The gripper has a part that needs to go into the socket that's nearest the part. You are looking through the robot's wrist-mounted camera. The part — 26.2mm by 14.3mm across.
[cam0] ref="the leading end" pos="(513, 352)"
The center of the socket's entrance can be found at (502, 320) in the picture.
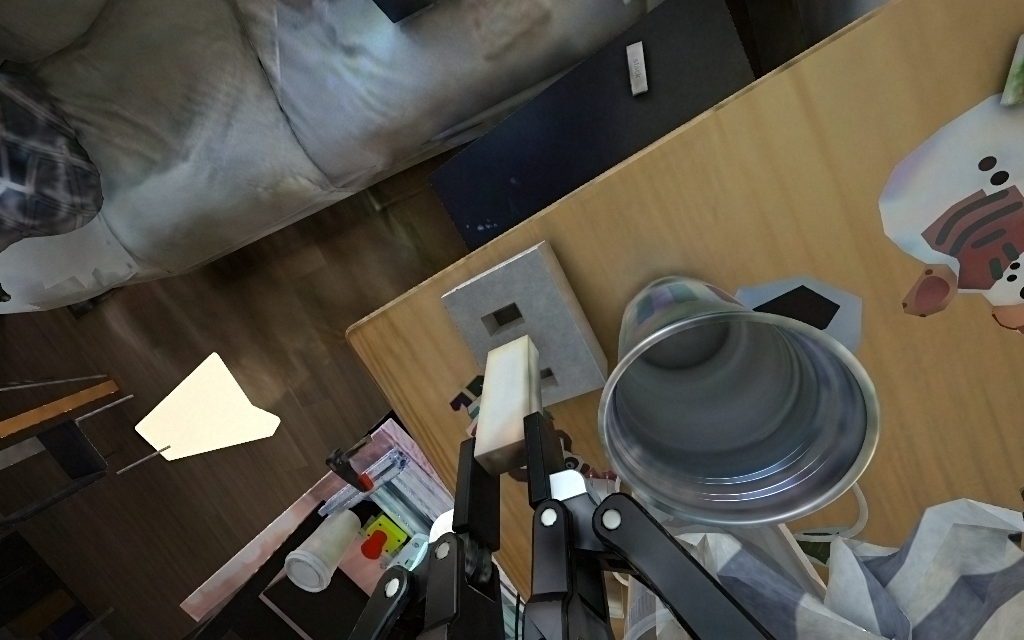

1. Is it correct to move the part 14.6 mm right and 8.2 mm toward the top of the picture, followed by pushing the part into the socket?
No. That move goes the wrong way. Swing the part's tail end 12° left and 10° toward the top of the picture, pivoting on its leading end. Move the part 14.6 mm left and 8.2 mm toward the top of the picture. Then guide it straight in.
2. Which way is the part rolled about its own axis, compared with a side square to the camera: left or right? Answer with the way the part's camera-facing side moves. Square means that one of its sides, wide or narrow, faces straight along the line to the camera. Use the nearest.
left
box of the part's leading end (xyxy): [487, 333, 539, 369]
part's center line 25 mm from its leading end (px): (512, 379)
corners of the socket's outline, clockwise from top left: (480, 318), (514, 301), (525, 322), (491, 337)
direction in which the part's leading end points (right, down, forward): [0.03, -0.49, 0.87]
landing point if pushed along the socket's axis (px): (524, 333)
